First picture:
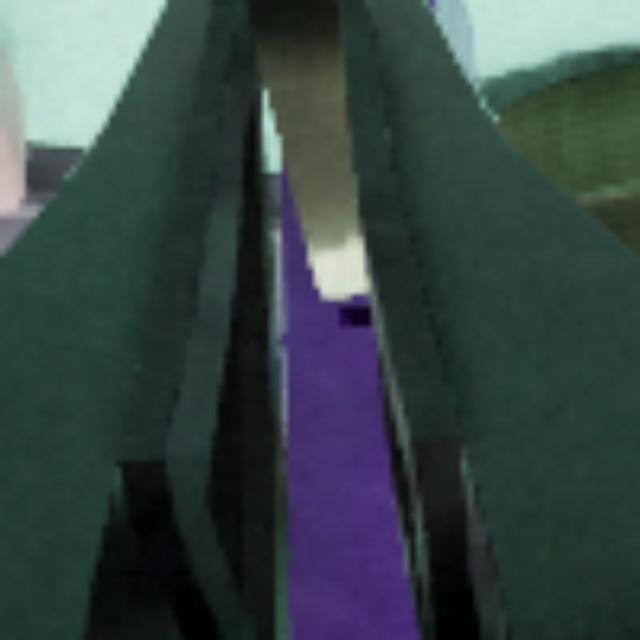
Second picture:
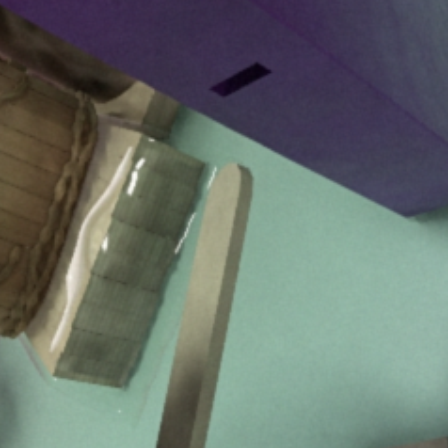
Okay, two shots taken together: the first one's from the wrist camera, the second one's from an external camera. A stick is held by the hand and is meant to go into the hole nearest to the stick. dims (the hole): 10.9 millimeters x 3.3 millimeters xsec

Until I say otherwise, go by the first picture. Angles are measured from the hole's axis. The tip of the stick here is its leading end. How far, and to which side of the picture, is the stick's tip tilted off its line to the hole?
9.2° to the left

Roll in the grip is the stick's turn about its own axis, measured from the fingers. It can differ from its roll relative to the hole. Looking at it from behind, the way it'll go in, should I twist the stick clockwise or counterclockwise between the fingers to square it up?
clockwise

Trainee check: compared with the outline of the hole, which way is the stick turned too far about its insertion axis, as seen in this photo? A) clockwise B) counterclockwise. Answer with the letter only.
B

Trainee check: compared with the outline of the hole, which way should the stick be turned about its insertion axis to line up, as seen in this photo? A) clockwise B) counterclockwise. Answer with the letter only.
A

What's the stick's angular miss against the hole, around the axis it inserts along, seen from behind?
12.6 degrees counterclockwise
